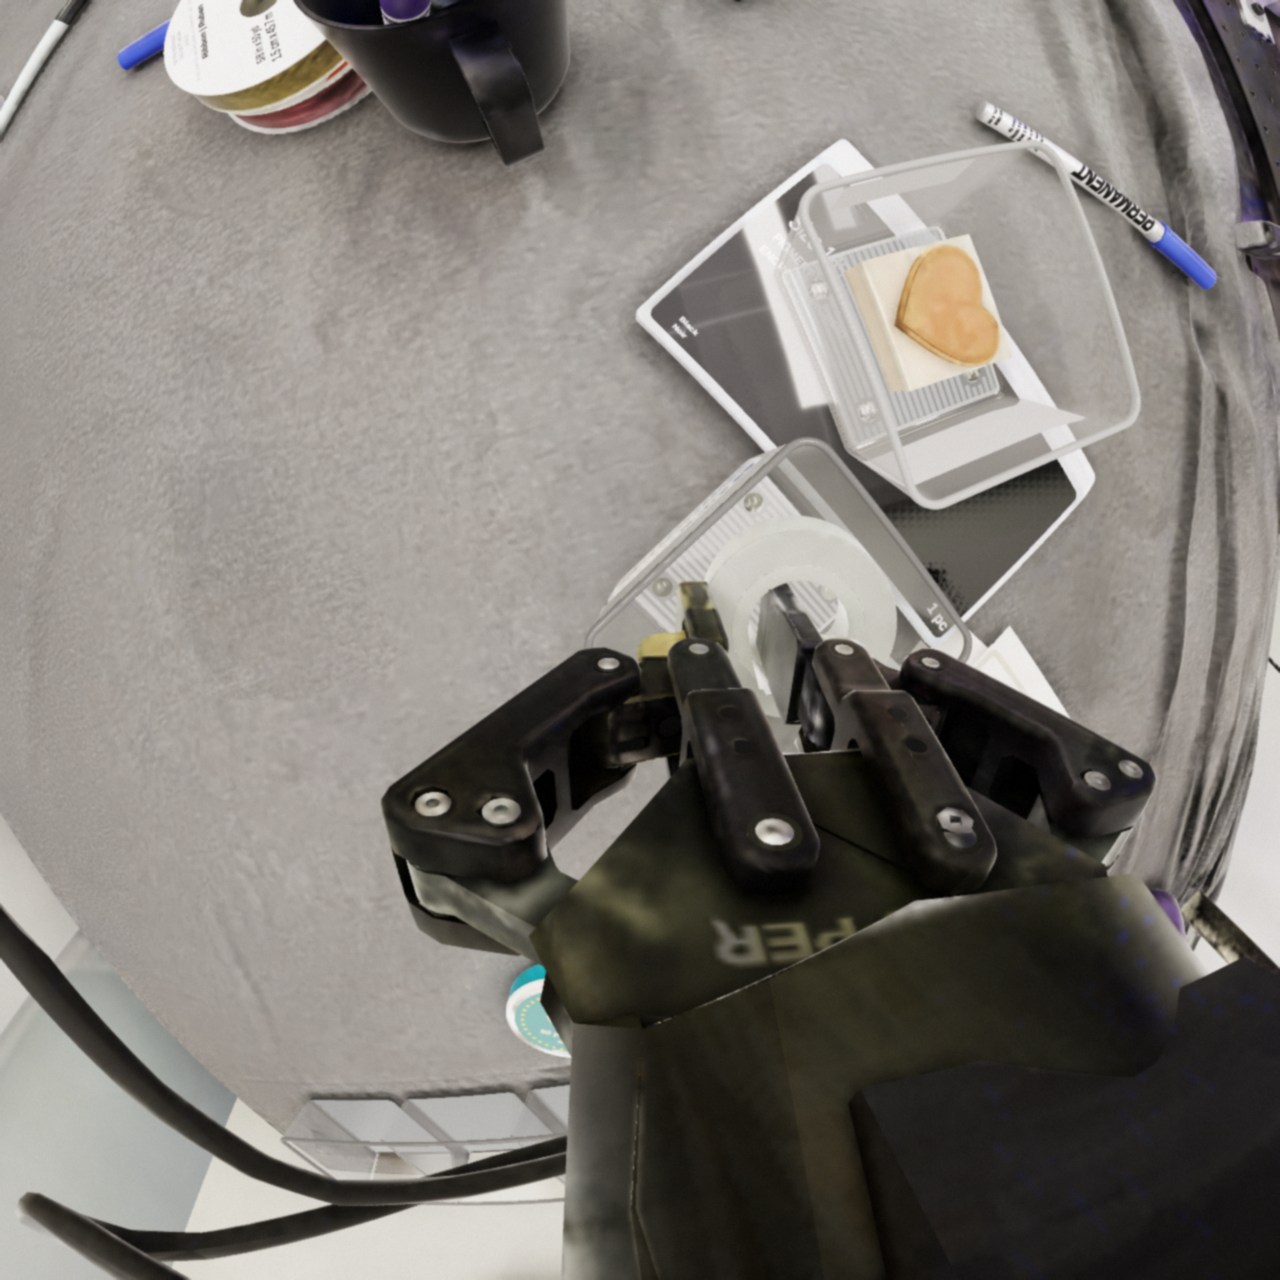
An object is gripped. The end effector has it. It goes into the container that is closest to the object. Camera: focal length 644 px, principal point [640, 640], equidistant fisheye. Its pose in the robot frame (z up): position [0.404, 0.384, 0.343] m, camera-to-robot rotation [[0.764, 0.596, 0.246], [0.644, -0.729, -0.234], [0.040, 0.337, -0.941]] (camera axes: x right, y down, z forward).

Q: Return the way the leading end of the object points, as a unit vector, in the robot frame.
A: [0.09, 0.15, -0.98]

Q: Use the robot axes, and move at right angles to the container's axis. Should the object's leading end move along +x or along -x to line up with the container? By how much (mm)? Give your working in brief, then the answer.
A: Move right ≈ 5.0 mm, along [0.76, 0.64, 0.00]
Move down in the image ≈ 17.6 mm, along [0.64, -0.76, 0.00]
x: 5.0 × 0.76 + 17.6 × 0.64 = 15.1 mm
Answer: +x, 15.1 mm

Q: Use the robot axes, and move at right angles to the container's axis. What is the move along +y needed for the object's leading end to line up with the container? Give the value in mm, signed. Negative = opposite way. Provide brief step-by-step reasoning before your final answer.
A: Move right ≈ 5.0 mm, along [0.76, 0.64, 0.00]
Move down in the image ≈ 17.6 mm, along [0.64, -0.76, 0.00]
y: 5.0 × 0.64 + 17.6 × -0.76 = -10.2 mm
Answer: -10.2

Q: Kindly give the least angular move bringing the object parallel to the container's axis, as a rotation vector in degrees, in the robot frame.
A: [-9, 5, 0]

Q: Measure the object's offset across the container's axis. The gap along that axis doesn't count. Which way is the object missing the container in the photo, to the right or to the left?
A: It's missing it to the left.

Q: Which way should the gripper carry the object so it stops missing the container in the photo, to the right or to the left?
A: It should carry it to the right.

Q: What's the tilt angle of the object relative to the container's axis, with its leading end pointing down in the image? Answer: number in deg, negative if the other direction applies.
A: -3

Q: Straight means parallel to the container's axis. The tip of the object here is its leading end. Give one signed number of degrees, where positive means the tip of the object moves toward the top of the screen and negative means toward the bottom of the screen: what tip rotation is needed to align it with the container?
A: -3

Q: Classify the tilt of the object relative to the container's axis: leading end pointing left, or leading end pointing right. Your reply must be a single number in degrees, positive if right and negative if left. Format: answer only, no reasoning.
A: 10

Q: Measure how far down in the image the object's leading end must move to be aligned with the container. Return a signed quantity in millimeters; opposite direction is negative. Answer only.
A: 17.6
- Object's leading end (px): [792, 606]
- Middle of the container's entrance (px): [794, 649]
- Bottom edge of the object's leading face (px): [784, 689]
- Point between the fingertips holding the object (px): [731, 616]
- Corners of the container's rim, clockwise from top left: [580, 649], [811, 433], [975, 649], [772, 824]
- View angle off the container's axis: 26°
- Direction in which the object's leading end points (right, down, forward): [0.13, -0.38, 0.91]
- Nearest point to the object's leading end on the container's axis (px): [803, 662]
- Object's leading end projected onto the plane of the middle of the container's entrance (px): [783, 596]
